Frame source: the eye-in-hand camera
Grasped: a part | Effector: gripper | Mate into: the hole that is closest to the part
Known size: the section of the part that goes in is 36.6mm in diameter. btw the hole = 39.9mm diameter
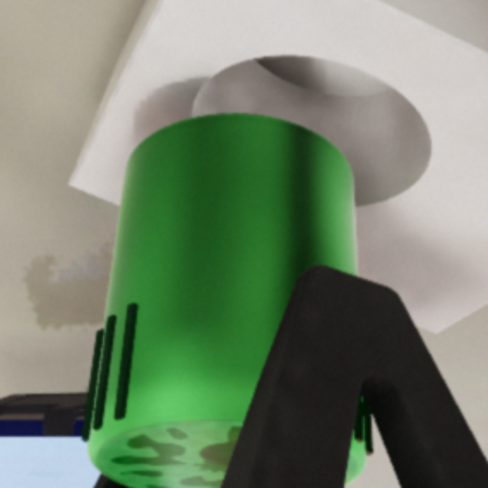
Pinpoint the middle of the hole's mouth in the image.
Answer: [309, 139]
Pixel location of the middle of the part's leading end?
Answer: [238, 183]
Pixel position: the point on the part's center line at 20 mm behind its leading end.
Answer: [233, 294]
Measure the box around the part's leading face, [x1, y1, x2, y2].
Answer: [125, 110, 353, 242]
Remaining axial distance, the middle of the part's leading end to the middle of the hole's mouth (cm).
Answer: 1.07 cm
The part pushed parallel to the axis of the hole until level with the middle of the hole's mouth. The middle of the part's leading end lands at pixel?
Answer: [252, 131]
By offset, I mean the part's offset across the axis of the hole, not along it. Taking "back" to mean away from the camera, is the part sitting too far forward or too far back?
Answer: too far back
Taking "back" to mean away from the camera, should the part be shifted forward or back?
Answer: forward
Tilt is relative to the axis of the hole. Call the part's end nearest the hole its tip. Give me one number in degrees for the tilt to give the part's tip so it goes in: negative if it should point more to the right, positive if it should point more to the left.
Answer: -10°
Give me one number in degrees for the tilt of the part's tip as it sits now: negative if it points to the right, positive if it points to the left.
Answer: +10°
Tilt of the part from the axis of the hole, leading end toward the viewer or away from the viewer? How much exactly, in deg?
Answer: 2 deg away
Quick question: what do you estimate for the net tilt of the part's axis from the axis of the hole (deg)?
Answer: 10
